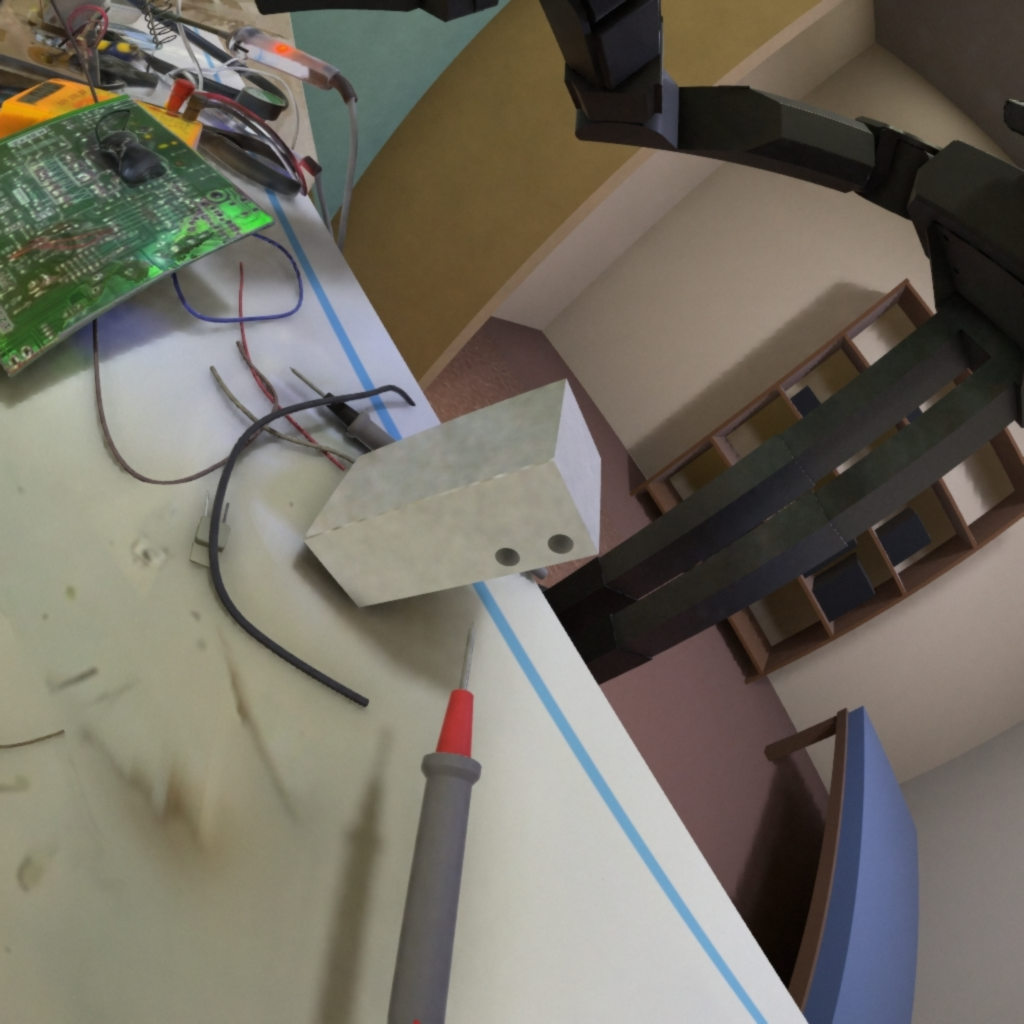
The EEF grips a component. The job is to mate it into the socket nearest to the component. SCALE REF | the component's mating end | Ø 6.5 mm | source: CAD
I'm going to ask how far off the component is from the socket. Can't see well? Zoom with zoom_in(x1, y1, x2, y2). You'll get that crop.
zoom_in(400, 510, 590, 700)
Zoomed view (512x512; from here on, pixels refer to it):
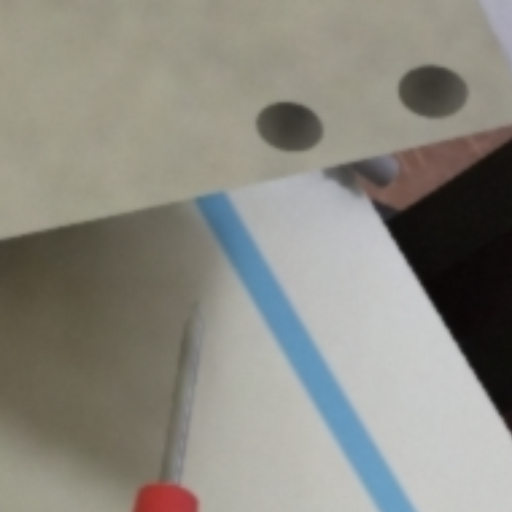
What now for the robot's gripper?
Swing the component's back end 5 deg to the left and 5 deg toward the viewer, pivoting on its leading end. Move the component 5 mm to the right and 2 mm toward the viewer. Then slide it straight in.
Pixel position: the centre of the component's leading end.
[198, 298]
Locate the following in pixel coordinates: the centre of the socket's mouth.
[289, 127]
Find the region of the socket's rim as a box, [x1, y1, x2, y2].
[256, 102, 323, 151]
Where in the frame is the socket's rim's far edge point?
[283, 150]
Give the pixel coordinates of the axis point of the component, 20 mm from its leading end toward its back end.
[170, 475]
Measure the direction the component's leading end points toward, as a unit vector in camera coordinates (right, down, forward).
[0.09, -0.69, 0.72]
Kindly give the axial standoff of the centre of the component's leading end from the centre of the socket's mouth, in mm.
25 mm
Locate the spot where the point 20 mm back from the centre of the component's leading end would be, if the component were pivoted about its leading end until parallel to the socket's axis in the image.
[154, 464]
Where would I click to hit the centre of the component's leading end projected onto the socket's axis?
[250, 296]
